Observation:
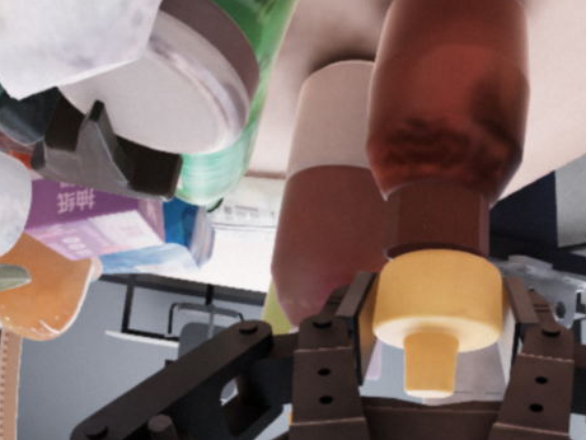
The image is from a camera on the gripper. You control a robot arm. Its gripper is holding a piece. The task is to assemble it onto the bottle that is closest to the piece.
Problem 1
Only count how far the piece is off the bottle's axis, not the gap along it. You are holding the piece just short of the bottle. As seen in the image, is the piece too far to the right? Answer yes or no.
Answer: Yes
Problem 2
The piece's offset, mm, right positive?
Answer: 2 mm
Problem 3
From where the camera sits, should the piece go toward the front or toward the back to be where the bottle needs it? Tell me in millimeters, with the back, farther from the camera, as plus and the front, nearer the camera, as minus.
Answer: -3 mm
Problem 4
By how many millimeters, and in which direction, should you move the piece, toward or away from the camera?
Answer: 3 mm toward the camera
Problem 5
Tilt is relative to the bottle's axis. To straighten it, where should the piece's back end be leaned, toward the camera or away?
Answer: It should be leaned away from the camera.
